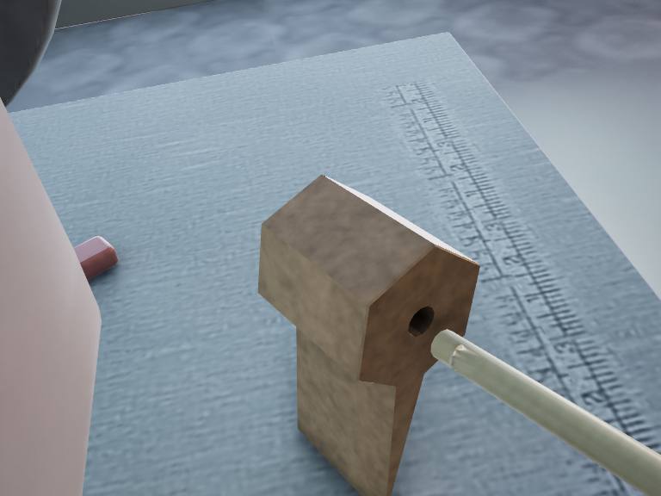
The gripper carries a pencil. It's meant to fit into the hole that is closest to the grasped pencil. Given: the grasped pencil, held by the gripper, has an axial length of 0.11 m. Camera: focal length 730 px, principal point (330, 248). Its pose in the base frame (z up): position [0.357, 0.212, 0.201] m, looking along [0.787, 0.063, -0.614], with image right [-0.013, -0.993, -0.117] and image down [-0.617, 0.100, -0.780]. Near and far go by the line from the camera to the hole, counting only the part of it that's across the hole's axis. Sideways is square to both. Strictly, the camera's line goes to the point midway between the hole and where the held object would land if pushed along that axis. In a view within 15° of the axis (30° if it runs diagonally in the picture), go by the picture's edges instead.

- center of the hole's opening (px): (421, 321)
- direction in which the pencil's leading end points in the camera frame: [-0.54, -0.31, 0.79]
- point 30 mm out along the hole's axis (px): (512, 388)
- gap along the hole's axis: 11.1 mm
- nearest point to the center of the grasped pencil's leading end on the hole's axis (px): (452, 344)
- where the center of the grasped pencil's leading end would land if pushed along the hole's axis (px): (411, 320)
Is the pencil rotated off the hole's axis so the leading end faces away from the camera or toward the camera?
away
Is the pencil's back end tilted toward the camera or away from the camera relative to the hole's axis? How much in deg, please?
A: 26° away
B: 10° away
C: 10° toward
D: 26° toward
C
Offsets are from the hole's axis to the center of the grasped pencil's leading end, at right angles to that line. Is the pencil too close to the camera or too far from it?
Too close
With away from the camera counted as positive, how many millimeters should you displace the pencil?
3.9 mm
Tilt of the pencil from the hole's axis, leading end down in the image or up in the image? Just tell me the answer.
down
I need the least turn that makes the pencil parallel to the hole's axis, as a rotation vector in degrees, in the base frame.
[6, -8, 3]
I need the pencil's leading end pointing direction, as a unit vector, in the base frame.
[0.81, 0.55, -0.18]
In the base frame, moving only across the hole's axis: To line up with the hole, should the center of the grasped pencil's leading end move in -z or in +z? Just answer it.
-z
